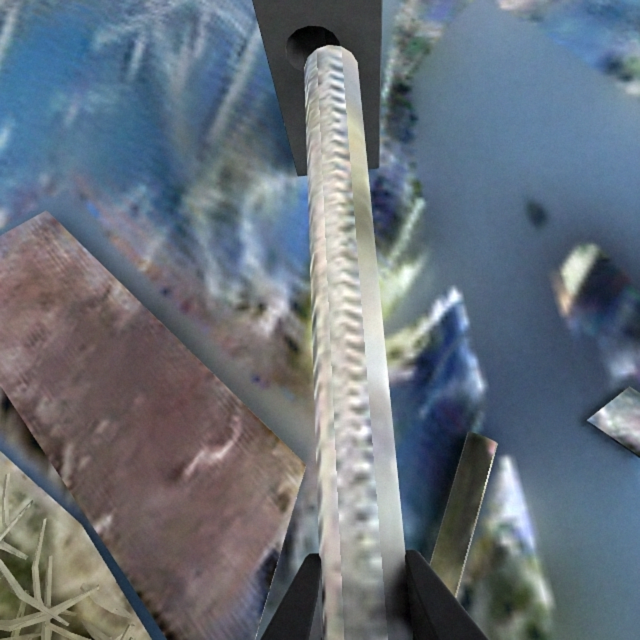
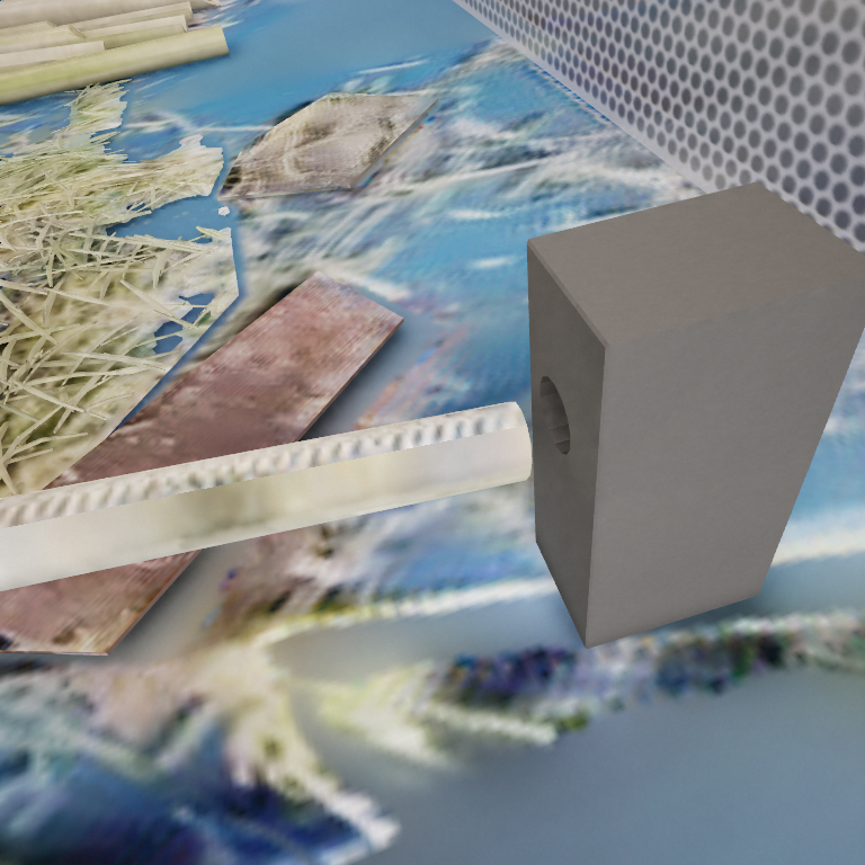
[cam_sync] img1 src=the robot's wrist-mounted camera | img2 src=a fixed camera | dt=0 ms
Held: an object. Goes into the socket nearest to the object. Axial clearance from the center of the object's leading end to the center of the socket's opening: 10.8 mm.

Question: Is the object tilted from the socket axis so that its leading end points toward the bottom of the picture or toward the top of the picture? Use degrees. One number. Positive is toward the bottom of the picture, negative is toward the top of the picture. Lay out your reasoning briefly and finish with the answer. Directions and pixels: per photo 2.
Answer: Leading end at [519, 440]
50 mm back along its center line: [298, 484]
If it were straight, that would be at [304, 500]
The difference has a component of 17.3 px toward the top of the picture
At about 4.61 px/mm, that's 17.3 / 4.61 = 3.8 mm
Its rear end leans asin(3.8 / 50) = 4° that way, so its leading end points toward the bottom of the picture
So: 4

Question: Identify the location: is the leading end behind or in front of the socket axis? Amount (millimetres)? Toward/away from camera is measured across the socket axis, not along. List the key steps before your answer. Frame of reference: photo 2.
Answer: Photo 2: leading end at [519, 440], socket at [554, 415]
Photo 1: leading end at [331, 70], socket at [312, 50]
Let g be the gap along the axis, d the offset away from photo 2's camera, and s the offset downward in photo 2
s ≈ 3.4 mm
In photo 2 it looks 9.0 mm out along the axis: 0.96 g + 0.27 d = 9.0
In photo 1 it looks 5.9 mm across the axis (right is positive): -0.62 d + 0.78 s = 5.9
Solving: g = 10.8 mm, d = -5.2 mm
So: In front, 5.2 mm
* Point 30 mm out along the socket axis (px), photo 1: [316, 122]
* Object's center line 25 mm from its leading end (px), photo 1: [334, 125]
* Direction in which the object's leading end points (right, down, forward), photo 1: [-0.03, -0.91, 0.41]
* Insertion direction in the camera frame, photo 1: [-0.04, -0.95, 0.31]
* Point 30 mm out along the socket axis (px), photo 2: [432, 449]
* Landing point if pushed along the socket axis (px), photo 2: [564, 427]
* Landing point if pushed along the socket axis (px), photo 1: [329, 44]
